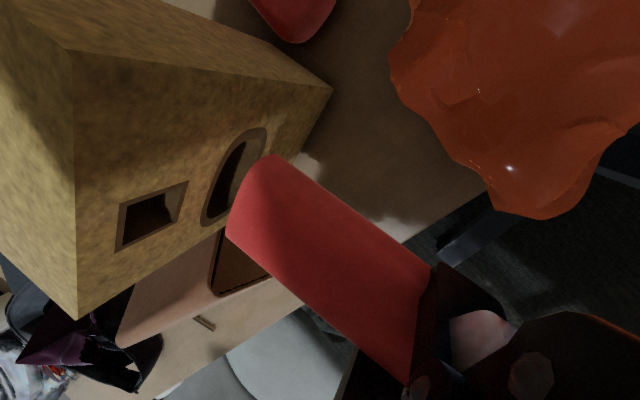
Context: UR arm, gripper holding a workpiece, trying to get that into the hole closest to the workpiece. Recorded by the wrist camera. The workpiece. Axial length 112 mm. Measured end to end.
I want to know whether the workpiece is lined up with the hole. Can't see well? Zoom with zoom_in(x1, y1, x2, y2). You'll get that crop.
zoom_in(140, 30, 510, 400)
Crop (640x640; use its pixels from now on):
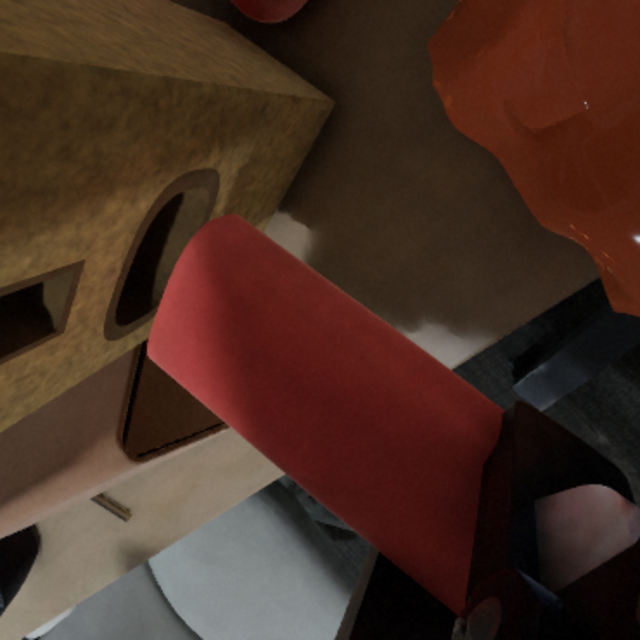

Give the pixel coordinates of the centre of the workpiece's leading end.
(194, 290)

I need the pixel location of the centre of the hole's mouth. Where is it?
(162, 261)

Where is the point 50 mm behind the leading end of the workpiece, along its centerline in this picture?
(373, 432)

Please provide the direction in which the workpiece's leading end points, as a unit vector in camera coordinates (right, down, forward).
[-0.79, -0.58, 0.18]

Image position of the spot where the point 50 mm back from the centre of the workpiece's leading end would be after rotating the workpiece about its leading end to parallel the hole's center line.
(370, 429)

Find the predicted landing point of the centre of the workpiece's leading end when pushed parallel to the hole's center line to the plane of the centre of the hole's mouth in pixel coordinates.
(153, 258)

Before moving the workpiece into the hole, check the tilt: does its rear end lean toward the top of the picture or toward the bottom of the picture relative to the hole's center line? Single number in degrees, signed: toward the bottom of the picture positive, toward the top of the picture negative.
0

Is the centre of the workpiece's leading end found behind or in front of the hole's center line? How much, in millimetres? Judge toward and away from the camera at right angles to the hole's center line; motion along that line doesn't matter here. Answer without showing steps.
In front, 4.3 mm

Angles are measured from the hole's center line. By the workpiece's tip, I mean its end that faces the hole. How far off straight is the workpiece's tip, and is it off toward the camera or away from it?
6°, away from the camera

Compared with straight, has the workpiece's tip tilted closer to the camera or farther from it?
Farther from the camera.
